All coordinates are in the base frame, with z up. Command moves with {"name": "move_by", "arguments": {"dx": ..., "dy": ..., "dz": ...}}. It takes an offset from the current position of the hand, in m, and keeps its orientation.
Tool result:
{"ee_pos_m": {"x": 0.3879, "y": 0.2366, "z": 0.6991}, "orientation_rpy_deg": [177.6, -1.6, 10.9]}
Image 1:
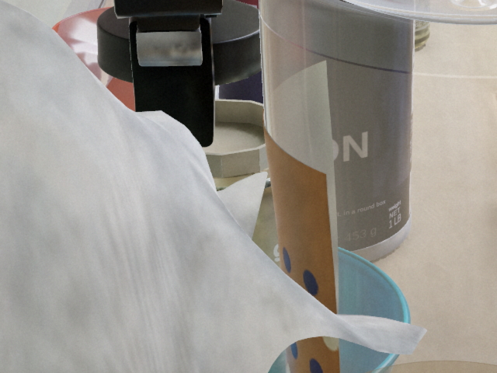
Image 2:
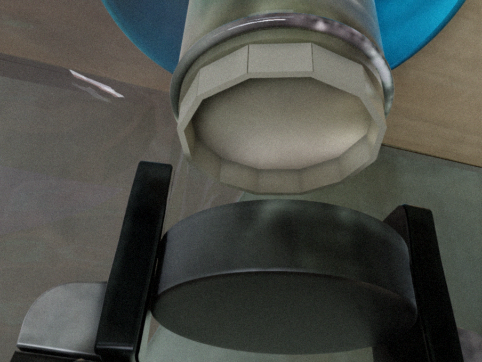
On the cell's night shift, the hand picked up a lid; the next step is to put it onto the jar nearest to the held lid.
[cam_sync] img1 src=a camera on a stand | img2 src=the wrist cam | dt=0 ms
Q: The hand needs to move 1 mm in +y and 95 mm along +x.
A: {"name": "move_by", "arguments": {"dx": 0.0950, "dy": 0.0010, "dz": 0.0000}}
